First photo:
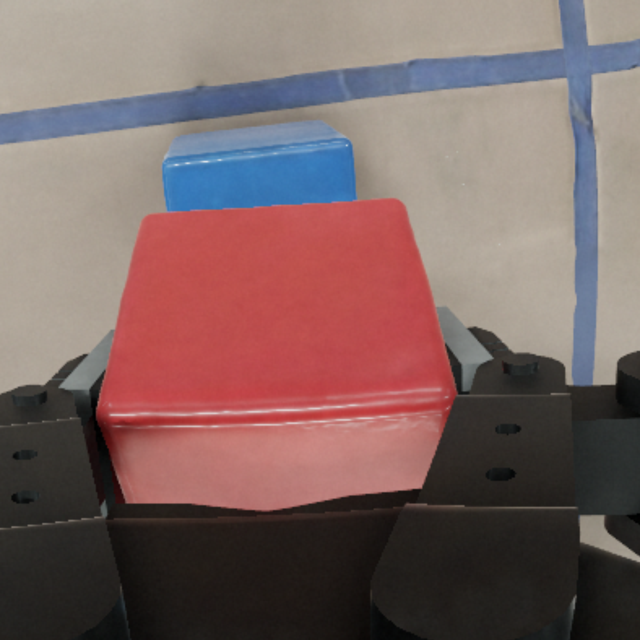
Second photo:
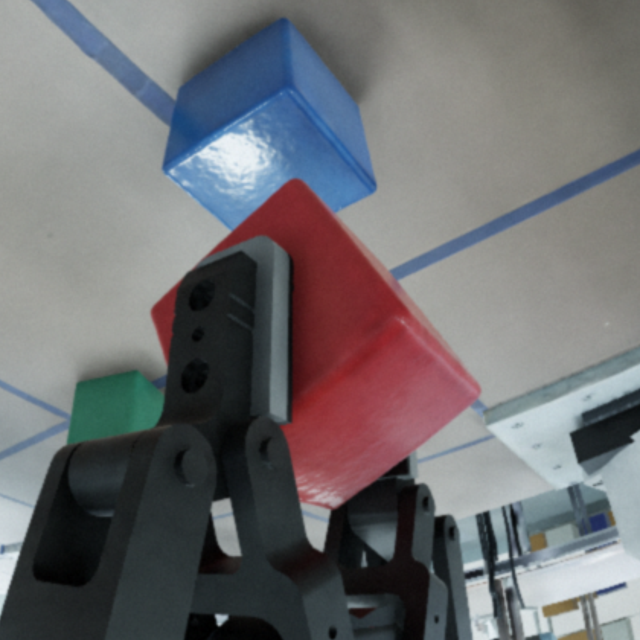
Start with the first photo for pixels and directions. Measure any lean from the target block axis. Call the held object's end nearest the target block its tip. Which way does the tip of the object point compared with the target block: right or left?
Right
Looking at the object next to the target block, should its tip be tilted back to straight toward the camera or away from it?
Its tip should be tilted back away from the camera.
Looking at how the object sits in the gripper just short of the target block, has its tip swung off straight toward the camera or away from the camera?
Its tip has swung 20° toward the camera.
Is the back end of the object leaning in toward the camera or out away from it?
away
